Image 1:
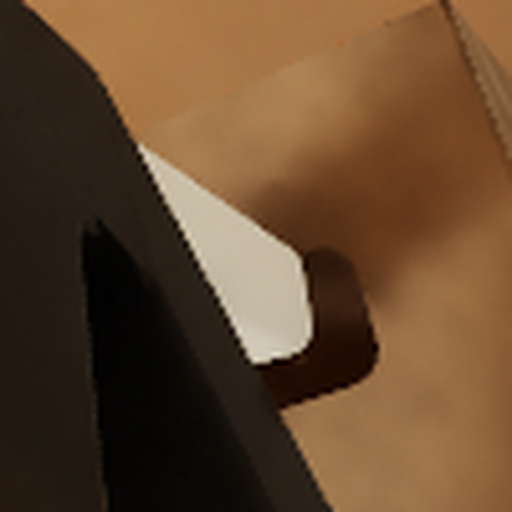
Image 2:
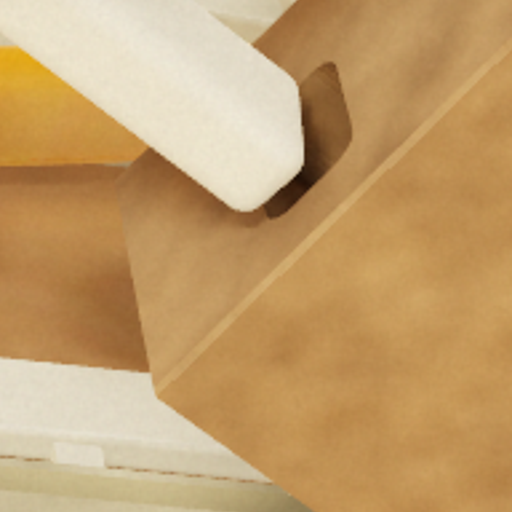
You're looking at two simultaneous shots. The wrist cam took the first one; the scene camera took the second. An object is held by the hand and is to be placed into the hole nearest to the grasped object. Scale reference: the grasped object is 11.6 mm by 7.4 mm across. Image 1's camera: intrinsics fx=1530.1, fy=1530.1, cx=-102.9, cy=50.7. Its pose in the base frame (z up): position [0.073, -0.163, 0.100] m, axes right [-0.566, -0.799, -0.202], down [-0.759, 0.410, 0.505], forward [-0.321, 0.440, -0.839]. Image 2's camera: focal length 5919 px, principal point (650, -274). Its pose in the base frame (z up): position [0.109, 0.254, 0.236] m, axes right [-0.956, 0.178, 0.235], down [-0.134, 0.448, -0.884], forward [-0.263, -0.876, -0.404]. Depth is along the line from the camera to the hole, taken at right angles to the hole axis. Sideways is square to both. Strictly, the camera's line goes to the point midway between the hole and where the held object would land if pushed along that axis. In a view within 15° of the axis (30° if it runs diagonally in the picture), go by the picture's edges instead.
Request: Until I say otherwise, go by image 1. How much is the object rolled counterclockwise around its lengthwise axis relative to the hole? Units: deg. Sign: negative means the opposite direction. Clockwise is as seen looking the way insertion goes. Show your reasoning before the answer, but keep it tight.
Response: Across its leading end, its midline runs from (226, 268) to (241, 373)
Matched to the hole, that would run from (220, 270) to (247, 372)
So it's rolled about 6° clockwise
So: -6

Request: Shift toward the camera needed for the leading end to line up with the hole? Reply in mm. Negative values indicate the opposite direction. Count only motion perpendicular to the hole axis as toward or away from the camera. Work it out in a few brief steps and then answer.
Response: Image 1: leading end at (233, 320), hole at (268, 338)
Image 2: leading end at (277, 153), hole at (301, 139)
Let g be the gap along the axis, d the offset away from image 1's camera, and s the offset downward in image 1
s ≈ 0.1 mm
In image 1 it looks 2.5 mm out along the axis: 0.47 g + 0.88 d = 2.5
In image 2 it looks 0.8 mm out along the axis: 0.9 g - 0.16 d - 0.4 s = 0.8
Solving: g = 1.3 mm, d = 2.1 mm
So: 2.1

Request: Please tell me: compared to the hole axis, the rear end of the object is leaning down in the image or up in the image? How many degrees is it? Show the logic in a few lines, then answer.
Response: Leading end at (233, 320)
10 mm back along its center line: (162, 279)
If it were straight, that would be at (163, 277)
The difference has a component of 2.0 px down in the image
At about 16.23 px/mm, that's 2.0 / 16.23 = 0.1 mm
Its rear end leans asin(0.1 / 10) = 1° that way, so its leading end points up in the image
So: Down, 1 deg
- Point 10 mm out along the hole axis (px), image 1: (200, 297)
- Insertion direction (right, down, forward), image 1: [0.59, 0.39, 0.71]
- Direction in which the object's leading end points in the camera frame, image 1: [0.59, 0.38, 0.71]
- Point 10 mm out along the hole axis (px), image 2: (205, 67)
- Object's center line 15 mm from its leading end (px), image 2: (133, 43)
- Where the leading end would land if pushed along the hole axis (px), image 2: (290, 163)
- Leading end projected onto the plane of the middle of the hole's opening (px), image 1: (242, 325)

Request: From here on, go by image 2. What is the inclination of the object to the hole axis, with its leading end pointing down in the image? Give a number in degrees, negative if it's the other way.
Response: 0
